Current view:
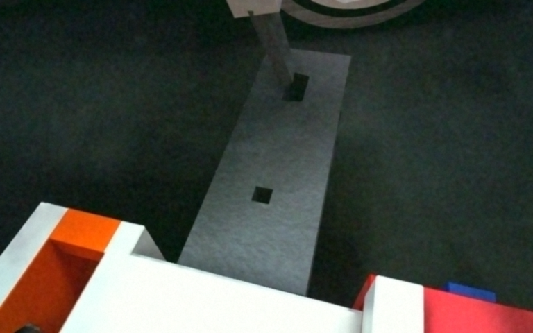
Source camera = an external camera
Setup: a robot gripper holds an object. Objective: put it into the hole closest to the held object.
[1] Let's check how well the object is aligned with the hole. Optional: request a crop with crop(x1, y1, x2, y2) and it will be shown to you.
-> crop(200, 0, 360, 160)
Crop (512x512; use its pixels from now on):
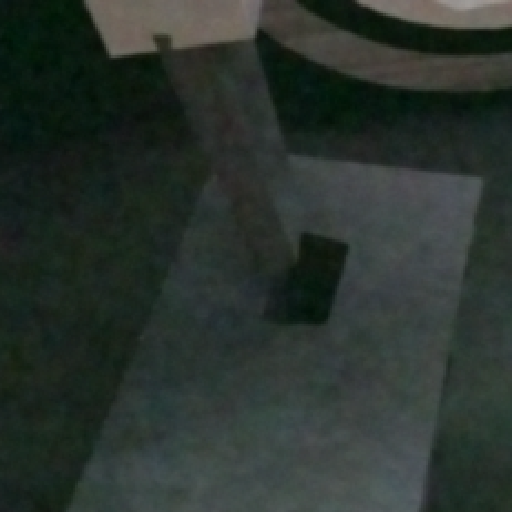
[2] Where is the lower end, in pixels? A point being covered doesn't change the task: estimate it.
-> [284, 244]
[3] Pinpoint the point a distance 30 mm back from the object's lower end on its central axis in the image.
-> [200, 10]
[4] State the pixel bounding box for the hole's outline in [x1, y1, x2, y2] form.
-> [262, 231, 348, 324]
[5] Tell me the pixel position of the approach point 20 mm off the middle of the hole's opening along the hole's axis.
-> [314, 107]
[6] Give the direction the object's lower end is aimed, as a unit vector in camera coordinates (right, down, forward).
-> [0.28, 0.41, 0.87]
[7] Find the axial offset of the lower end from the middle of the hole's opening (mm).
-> 4.1 mm
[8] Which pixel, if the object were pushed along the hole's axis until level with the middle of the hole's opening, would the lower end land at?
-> [283, 275]
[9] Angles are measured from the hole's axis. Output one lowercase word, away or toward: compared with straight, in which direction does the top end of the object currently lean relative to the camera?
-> toward
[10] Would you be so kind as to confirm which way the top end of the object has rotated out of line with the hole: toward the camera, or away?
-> Toward
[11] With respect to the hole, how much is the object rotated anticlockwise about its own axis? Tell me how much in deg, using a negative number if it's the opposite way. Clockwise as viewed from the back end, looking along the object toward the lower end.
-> 5
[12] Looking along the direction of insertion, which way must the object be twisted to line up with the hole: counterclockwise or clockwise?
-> clockwise
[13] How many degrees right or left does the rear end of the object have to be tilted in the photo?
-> 14° right.
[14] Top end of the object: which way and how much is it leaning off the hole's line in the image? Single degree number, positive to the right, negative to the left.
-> -14°
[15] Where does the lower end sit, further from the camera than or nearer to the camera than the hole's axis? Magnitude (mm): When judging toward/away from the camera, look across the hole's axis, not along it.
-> Further, 0.3 mm
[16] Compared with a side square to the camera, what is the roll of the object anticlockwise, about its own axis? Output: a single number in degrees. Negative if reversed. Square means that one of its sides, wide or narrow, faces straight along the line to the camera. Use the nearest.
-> -22
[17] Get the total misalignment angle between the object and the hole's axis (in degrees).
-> 19°
